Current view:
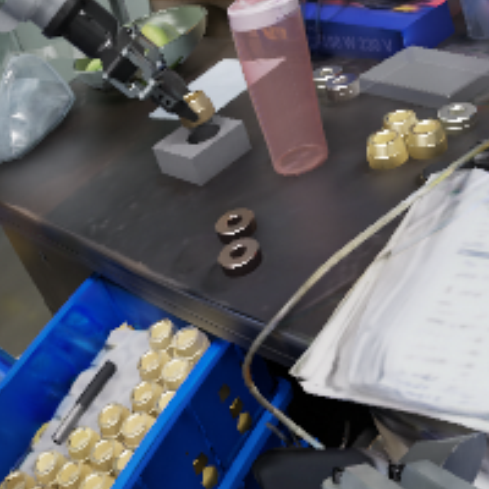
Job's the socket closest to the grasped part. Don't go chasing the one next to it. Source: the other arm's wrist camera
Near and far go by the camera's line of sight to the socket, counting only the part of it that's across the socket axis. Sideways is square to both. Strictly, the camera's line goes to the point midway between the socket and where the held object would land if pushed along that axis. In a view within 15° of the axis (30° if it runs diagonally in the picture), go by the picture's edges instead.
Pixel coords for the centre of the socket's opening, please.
(203,134)

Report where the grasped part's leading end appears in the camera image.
(199,118)

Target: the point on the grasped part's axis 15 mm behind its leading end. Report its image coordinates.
(193,106)

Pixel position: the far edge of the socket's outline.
(201,127)

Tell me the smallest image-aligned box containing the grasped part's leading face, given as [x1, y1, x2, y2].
[183, 107, 215, 128]

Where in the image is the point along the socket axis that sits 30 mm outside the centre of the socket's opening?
(195,110)

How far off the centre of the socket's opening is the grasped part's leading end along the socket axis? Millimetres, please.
Unclear at this size: about 0 to 28 mm. A closer look would settle it.

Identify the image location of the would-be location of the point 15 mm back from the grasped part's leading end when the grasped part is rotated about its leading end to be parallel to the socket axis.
(195,106)

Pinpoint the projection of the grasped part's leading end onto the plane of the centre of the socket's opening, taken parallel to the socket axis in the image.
(204,132)

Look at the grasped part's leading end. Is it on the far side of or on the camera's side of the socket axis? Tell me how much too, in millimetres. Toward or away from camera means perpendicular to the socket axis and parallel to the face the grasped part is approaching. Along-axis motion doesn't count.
Hard to tell from this view: probably between 8.0 mm to the camera's side and 21.0 mm to the far side. I'd look again from closer, or from another side.
